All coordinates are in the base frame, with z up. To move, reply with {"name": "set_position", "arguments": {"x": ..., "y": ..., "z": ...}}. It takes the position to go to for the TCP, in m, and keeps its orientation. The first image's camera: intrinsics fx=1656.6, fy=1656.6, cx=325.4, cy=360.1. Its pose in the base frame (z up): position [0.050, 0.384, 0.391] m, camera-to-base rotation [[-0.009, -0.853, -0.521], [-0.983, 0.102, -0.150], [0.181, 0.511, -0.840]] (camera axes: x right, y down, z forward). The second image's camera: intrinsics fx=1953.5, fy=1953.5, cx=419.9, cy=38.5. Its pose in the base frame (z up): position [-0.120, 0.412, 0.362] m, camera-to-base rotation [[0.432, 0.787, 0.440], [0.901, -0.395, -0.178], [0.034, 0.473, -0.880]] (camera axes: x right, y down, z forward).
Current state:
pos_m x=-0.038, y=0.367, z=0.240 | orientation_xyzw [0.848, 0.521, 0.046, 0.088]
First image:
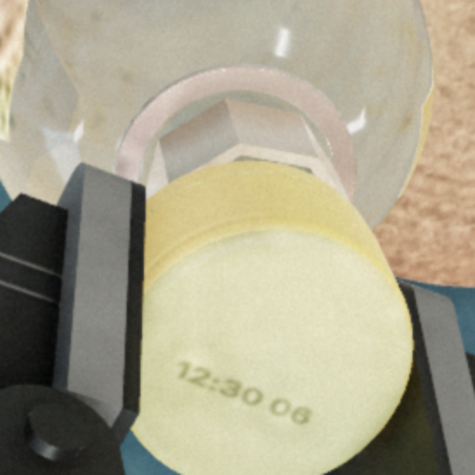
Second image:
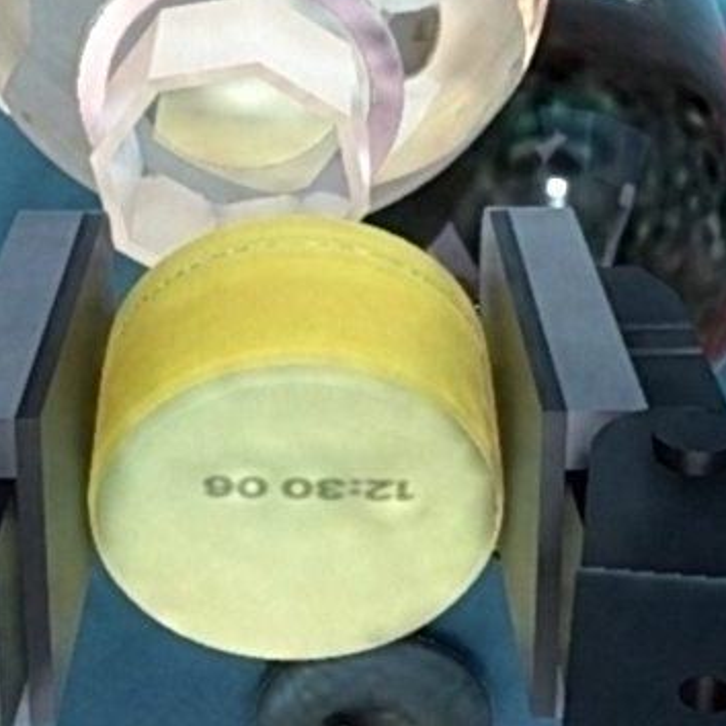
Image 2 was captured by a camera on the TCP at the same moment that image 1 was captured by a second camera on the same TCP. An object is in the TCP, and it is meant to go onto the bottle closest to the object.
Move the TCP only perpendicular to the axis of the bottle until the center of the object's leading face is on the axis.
{"name": "set_position", "arguments": {"x": -0.043, "y": 0.363, "z": 0.240}}
